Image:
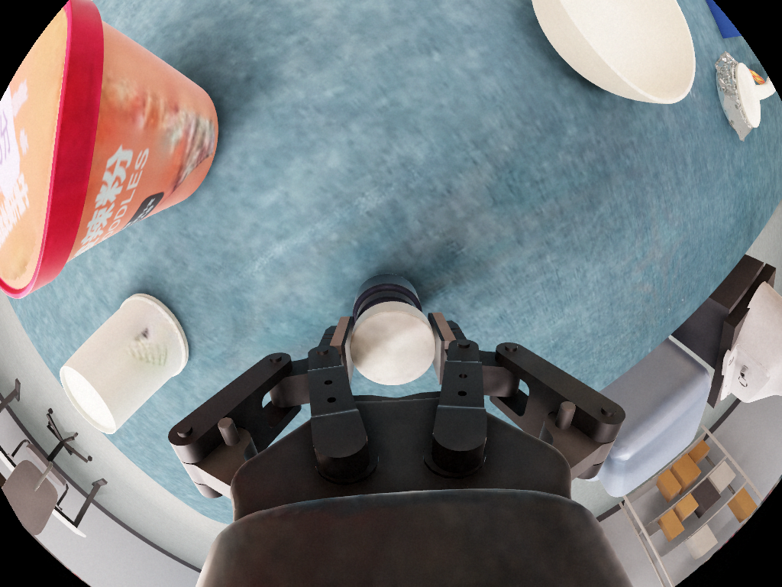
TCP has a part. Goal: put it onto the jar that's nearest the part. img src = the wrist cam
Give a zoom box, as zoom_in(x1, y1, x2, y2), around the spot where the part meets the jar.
zoom_in(330, 240, 480, 390)
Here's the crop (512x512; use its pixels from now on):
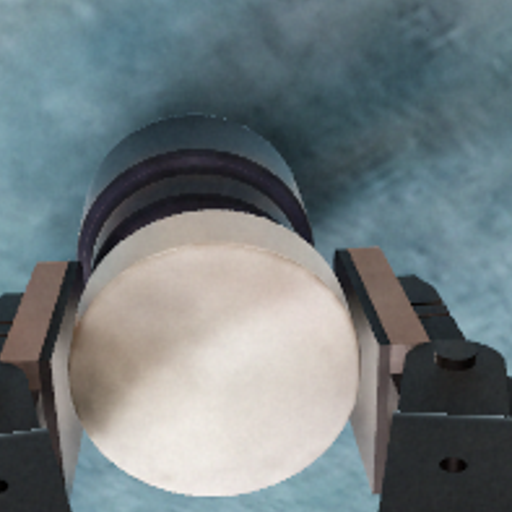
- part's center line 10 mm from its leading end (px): (214, 371)
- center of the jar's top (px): (199, 300)
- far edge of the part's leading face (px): (222, 449)
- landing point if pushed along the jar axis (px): (209, 299)
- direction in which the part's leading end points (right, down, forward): [-0.03, -0.34, 0.94]
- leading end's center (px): (212, 336)
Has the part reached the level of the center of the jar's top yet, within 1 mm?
no
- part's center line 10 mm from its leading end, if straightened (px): (216, 374)
